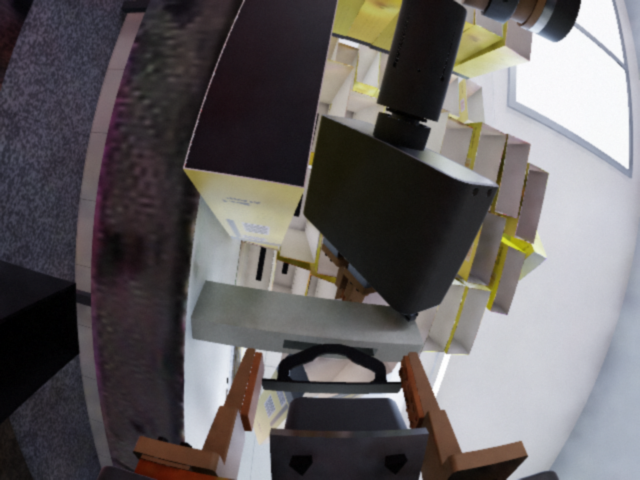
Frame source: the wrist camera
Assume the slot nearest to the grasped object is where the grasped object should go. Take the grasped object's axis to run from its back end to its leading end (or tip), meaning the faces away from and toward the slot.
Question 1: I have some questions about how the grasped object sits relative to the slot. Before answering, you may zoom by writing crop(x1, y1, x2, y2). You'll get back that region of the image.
crop(230, 250, 410, 430)
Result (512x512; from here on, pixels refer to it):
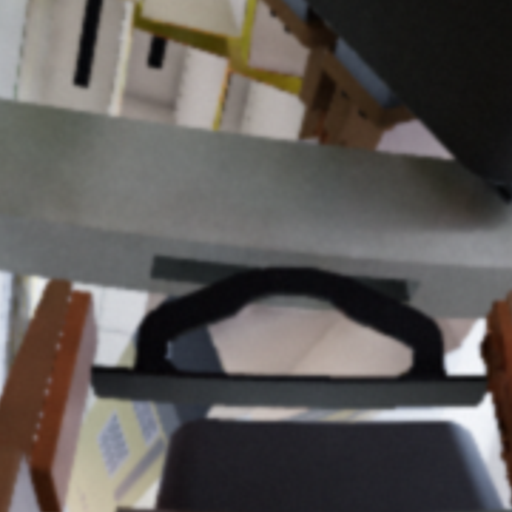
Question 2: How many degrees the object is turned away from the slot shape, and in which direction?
11° counterclockwise
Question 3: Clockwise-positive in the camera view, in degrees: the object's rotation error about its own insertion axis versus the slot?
-11°
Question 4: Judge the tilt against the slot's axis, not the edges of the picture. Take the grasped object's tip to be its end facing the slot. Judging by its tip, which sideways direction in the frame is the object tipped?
Right
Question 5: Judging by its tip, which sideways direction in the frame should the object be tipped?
Left
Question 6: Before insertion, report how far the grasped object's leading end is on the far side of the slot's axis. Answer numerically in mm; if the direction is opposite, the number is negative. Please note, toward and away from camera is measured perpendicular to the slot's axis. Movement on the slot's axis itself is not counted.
-23.8
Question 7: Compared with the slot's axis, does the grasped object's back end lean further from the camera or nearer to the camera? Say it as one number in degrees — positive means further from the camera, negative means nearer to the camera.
7
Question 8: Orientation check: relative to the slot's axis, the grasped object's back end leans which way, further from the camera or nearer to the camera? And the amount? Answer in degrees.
7° further
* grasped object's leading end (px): (292, 269)
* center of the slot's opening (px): (287, 281)
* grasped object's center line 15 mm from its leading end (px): (291, 343)
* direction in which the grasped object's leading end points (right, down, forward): [0.03, -0.60, 0.80]
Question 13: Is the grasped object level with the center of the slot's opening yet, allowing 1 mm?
no
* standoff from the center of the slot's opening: 17.3 mm
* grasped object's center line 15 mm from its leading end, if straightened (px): (298, 337)
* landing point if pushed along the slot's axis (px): (284, 200)
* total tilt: 8°
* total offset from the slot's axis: 23.8 mm
